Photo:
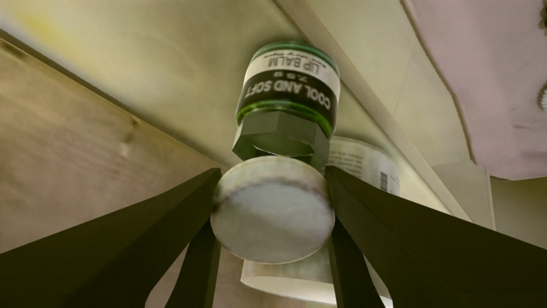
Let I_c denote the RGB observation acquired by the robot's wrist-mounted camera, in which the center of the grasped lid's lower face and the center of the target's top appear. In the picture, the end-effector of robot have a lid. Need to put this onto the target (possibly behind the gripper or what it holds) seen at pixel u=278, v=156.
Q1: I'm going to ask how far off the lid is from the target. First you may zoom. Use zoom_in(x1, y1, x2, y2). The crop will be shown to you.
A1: zoom_in(150, 90, 350, 290)
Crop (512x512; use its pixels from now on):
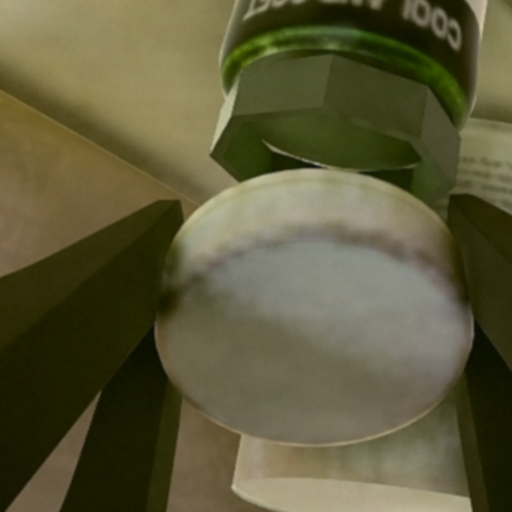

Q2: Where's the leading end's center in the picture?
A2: (314, 287)

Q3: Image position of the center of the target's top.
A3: (329, 170)

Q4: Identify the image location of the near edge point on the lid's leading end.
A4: (325, 166)

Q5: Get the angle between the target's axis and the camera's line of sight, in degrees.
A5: 64°

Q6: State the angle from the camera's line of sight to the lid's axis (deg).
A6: 44°

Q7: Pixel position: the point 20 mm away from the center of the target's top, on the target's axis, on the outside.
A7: (297, 345)

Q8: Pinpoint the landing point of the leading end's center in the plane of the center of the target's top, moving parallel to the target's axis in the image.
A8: (332, 185)

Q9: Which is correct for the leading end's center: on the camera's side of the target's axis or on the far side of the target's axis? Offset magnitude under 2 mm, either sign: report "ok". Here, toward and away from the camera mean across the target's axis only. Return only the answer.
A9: far side

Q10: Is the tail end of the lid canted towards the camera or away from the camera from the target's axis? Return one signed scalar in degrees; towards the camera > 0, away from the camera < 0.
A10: +27

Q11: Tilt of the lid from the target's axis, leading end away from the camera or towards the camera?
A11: away

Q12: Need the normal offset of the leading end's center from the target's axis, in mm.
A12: 3.7 mm
